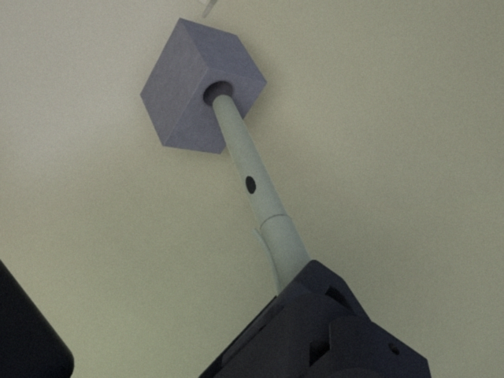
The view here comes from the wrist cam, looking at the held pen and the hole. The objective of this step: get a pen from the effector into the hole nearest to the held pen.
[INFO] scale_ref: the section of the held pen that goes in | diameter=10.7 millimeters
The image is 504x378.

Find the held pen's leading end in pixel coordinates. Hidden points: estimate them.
(221, 101)
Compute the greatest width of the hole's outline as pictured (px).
32 px
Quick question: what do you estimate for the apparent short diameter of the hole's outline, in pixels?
23 px
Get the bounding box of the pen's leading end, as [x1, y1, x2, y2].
[212, 93, 231, 109]
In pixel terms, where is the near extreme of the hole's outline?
(212, 83)
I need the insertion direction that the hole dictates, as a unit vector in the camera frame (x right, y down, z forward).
[-0.39, -0.72, 0.57]
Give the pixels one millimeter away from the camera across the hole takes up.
1.5
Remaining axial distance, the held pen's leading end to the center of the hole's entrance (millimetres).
2.9 mm
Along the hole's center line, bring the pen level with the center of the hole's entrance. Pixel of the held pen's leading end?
(219, 97)
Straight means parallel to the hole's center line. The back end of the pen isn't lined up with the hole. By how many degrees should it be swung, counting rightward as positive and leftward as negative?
+4°
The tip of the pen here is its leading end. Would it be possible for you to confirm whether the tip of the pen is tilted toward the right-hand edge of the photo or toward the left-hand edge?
It is tilted toward the right-hand edge.
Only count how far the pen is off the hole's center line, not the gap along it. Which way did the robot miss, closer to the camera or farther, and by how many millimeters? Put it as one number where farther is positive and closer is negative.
+2.7 mm
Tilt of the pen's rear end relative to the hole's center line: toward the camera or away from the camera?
Toward
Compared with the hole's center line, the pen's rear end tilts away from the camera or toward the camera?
Toward
